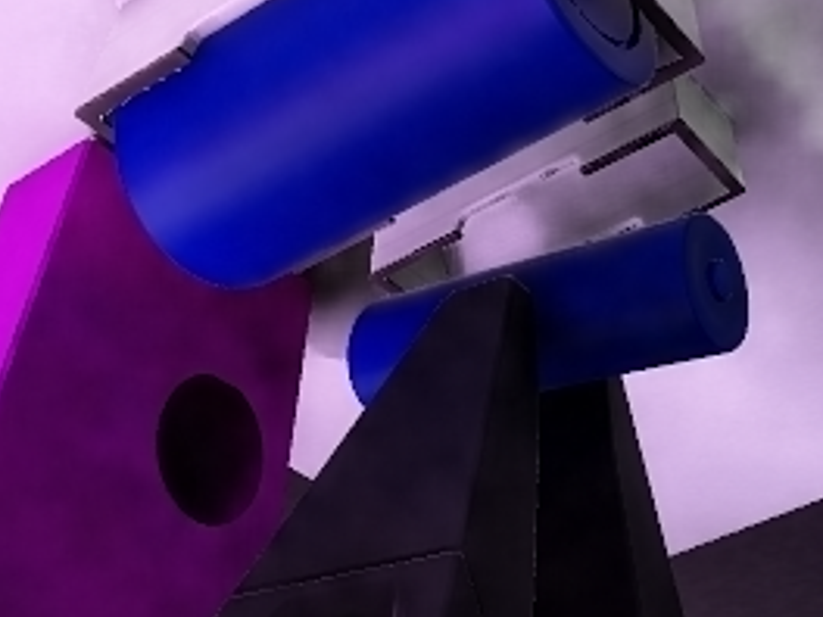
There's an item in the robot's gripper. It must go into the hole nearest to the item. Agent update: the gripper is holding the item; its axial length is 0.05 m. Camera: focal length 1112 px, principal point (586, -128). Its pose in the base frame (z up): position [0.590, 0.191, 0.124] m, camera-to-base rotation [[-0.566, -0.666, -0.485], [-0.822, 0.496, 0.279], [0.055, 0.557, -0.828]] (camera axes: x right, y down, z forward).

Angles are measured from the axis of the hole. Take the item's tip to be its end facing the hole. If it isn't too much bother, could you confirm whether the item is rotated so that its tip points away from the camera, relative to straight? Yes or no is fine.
Yes
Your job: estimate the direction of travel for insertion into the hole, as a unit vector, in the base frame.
[0.00, 1.00, 0.00]
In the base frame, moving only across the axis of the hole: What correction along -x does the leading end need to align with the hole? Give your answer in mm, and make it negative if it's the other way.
0.1
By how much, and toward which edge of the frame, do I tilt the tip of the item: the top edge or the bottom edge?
8.8° toward the bottom edge
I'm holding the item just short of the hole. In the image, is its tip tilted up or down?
Up
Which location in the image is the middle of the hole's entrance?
(212, 446)
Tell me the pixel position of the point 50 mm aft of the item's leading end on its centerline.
(721, 278)
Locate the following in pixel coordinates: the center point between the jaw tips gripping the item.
(519, 320)
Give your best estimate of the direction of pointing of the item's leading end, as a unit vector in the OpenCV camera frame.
[-0.81, 0.37, 0.44]
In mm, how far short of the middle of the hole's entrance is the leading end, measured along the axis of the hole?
30.3 mm
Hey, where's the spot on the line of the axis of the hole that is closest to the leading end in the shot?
(384, 364)
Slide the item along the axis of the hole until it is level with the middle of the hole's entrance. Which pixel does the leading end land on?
(212, 442)
